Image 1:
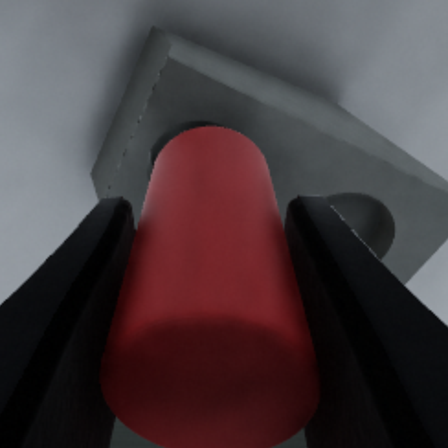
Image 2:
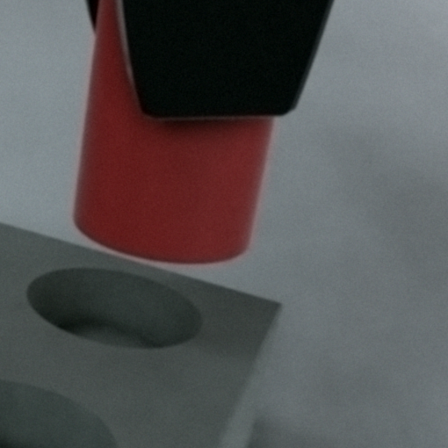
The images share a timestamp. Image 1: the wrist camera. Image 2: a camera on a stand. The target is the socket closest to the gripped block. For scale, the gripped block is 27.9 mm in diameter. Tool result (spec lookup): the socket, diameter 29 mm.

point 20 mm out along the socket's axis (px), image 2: [138, 189]
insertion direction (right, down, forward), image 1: [0.08, -0.45, 0.89]
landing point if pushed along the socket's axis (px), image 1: [208, 157]
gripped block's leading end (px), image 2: [161, 231]

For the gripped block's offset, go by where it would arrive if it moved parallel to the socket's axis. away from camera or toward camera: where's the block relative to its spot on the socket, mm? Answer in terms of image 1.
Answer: toward camera, 4 mm
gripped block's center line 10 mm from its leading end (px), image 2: [171, 169]
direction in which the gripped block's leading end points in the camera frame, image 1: [0.10, -0.48, 0.87]
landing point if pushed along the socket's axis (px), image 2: [143, 315]

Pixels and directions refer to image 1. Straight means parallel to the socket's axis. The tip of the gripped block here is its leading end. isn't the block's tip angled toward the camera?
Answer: yes

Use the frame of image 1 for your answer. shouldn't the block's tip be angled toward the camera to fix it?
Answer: no
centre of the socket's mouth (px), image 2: [115, 305]

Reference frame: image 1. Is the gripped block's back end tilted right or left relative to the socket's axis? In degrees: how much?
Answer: 1° left
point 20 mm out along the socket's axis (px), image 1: [198, 205]
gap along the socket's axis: 15 mm
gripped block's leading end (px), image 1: [209, 179]
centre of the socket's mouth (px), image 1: [198, 171]
